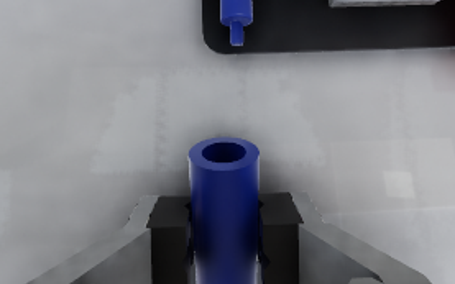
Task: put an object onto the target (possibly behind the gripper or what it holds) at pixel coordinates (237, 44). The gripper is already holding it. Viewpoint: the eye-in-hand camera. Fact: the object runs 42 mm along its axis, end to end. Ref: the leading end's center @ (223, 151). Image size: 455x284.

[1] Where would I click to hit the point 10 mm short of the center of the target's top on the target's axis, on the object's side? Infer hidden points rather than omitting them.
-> (238, 74)
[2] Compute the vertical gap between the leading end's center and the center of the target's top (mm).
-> 32.8 mm
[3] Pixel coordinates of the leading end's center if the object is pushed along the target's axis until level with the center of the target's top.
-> (220, 35)
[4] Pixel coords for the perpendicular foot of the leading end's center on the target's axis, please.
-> (241, 148)
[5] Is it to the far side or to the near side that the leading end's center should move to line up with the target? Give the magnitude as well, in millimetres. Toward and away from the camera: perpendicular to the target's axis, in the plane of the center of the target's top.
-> far side, 9.6 mm
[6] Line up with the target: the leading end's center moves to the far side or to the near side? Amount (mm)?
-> far side, 9.6 mm
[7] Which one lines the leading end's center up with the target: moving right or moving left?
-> right
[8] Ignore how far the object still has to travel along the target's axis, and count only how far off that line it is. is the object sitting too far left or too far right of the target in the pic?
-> too far left
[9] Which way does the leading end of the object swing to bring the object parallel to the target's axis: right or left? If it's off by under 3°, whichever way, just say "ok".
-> ok
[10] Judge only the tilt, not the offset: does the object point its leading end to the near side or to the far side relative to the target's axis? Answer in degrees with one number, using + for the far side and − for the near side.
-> -22.2
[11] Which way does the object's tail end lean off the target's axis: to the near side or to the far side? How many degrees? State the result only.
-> far side, 22.2°
